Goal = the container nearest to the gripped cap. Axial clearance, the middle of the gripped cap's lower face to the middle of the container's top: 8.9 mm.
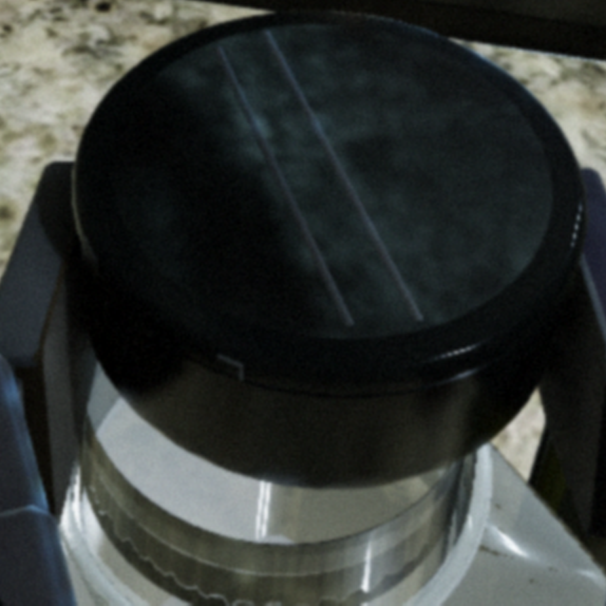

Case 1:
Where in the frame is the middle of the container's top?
(278, 361)
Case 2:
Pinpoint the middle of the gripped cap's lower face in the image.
(318, 279)
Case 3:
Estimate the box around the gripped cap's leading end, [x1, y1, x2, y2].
[83, 120, 553, 493]
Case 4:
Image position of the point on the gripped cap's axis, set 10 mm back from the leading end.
(324, 220)
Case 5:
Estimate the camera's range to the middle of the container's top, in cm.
14.7 cm
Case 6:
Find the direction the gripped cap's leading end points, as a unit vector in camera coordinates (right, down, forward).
[-0.05, 0.77, 0.64]
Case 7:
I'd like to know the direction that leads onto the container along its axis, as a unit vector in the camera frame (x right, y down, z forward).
[-0.05, 0.78, 0.62]
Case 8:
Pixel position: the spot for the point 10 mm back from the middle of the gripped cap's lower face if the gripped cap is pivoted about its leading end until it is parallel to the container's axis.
(325, 219)
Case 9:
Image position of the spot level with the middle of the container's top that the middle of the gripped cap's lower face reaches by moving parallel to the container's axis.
(313, 328)
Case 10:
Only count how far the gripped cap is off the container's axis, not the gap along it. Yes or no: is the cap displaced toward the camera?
No
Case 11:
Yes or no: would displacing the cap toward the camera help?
Yes
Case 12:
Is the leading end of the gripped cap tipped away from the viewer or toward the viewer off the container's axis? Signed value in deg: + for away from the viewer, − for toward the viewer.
+1
